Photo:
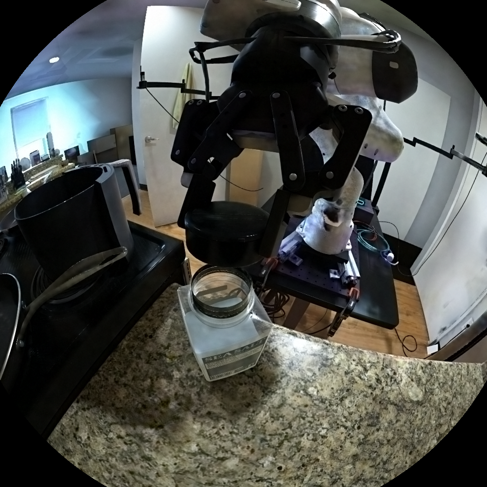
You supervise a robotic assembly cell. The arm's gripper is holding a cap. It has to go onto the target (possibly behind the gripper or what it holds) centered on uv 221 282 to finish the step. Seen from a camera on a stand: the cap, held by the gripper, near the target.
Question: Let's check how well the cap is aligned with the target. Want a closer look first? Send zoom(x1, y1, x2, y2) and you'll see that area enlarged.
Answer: zoom(180, 220, 320, 360)
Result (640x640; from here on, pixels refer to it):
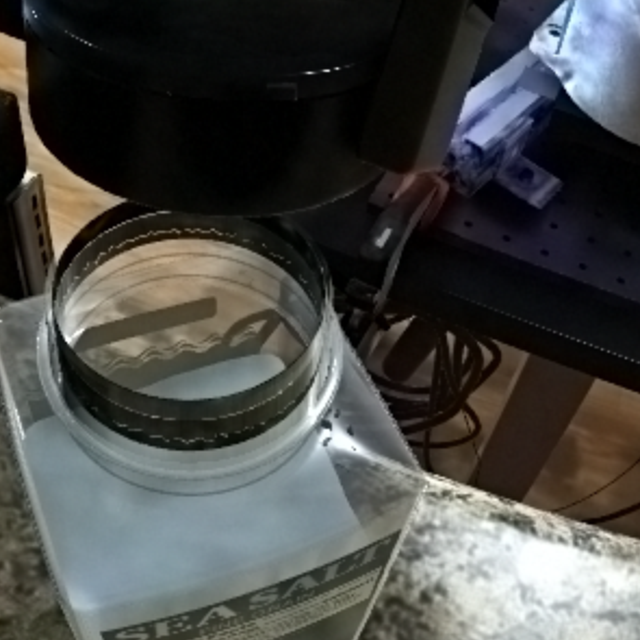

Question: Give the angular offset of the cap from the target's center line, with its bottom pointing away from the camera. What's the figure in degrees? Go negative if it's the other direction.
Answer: -6

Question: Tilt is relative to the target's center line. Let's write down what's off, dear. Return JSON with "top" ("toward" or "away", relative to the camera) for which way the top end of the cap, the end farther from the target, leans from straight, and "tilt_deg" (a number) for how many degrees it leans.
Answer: {"top": "away", "tilt_deg": 6}

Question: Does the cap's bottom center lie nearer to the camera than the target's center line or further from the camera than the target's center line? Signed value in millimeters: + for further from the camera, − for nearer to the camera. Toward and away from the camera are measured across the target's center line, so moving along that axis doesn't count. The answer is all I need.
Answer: 5

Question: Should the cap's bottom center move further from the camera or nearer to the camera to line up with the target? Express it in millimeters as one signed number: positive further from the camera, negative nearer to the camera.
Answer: -5

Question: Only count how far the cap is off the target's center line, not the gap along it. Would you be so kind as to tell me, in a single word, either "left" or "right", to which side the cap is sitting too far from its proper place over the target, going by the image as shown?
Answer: right

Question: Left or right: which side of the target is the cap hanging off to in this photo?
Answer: right
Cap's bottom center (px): (219, 99)
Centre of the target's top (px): (188, 284)
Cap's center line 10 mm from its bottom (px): (223, 37)
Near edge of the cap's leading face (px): (222, 220)
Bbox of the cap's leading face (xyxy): [29, 16, 406, 219]
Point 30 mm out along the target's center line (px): (187, 148)
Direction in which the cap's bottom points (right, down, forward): [-0.10, 0.85, 0.52]
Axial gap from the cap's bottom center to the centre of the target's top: 35 mm
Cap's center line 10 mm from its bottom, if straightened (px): (221, 42)
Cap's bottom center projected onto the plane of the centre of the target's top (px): (215, 262)
